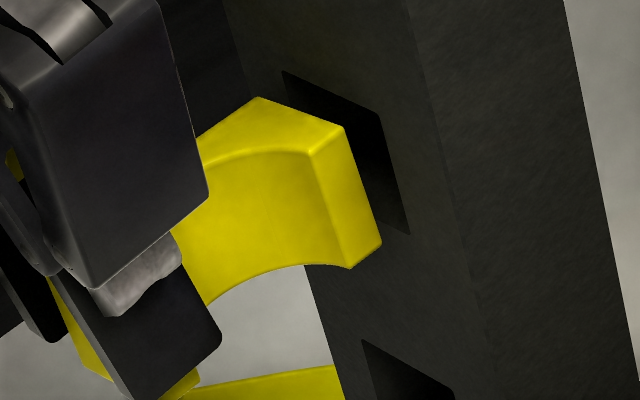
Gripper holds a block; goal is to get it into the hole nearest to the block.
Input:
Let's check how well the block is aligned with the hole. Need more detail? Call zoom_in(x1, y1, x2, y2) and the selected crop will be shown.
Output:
zoom_in(50, 0, 430, 380)
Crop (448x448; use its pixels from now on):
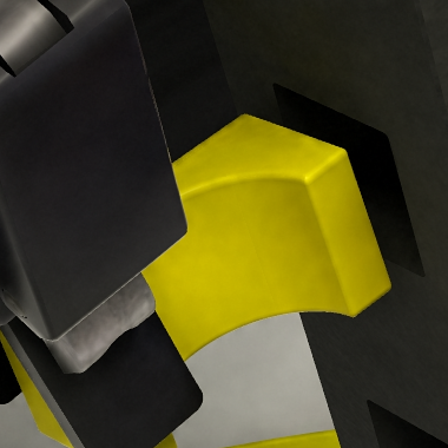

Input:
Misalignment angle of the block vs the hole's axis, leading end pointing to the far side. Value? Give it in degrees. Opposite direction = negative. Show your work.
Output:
If it were straight, the block would be seen about 65° from end-on
It's seen about 64° from end-on
Its tail end leans 65 - 64 = 1° to the near side, so its leading end points to the far side
=> 1

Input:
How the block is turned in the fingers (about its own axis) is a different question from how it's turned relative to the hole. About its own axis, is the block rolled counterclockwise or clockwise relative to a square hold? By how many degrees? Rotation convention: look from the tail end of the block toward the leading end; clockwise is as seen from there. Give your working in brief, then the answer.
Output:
Across its leading end, its midline runs from [294, 126] to [343, 270]
Square in the fingers, that would run from [293, 126] to [344, 270]
So it's rolled about 1° clockwise
=> 1 deg clockwise

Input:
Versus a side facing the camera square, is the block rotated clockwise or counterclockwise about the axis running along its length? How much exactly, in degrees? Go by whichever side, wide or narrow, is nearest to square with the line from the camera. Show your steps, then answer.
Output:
Across its leading end, its midline runs from [294, 126] to [343, 270]
Square to the camera, that would run from [267, 128] to [372, 271]
So it's rolled about 35° clockwise
=> 35 deg clockwise

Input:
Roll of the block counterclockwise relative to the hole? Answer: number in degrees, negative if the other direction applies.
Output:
5

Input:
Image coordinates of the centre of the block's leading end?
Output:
[319, 199]

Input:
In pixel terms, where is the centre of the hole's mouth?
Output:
[347, 180]

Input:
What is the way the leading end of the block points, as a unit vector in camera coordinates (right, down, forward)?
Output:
[0.73, -0.54, 0.43]

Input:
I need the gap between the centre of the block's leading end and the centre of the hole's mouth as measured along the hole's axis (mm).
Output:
6.4

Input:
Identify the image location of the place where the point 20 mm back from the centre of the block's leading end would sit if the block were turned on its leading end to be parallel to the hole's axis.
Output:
[235, 261]

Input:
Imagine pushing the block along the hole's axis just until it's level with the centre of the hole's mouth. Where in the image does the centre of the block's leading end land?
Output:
[346, 180]

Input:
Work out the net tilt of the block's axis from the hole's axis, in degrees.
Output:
1
